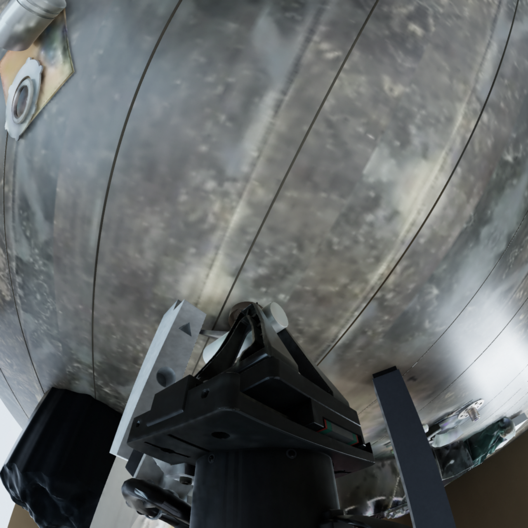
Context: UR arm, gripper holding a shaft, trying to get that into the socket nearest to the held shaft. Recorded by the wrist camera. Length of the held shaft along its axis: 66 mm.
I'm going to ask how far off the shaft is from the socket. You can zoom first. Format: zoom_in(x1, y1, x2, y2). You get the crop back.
zoom_in(110, 280, 330, 500)
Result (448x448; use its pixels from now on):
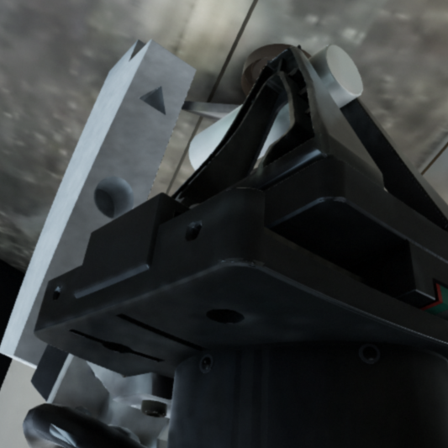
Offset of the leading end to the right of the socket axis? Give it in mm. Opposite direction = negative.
5.8
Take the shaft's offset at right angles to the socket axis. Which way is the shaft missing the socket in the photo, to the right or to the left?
It's missing it to the right.
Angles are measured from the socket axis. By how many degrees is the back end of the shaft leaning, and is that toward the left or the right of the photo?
9°, toward the right.
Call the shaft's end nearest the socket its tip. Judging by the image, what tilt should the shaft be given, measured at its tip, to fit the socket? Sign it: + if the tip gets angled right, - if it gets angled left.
9°
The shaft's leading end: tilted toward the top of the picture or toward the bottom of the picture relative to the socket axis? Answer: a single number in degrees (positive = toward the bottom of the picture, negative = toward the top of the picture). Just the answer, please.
9
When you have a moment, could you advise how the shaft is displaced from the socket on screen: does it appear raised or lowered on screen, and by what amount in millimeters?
Lowered, 1.3 mm
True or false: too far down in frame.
True
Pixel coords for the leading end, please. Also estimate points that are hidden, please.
(207, 157)
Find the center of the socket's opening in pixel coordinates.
(114, 197)
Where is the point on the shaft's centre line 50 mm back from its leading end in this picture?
(309, 96)
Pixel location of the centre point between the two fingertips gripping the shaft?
(310, 79)
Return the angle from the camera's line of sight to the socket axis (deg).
26 degrees
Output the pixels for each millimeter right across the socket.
2.0
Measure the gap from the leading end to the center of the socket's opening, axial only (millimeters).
78.9 mm
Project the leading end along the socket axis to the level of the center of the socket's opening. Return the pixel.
(125, 203)
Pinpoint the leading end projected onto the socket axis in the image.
(194, 149)
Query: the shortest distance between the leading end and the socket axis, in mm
6.0 mm
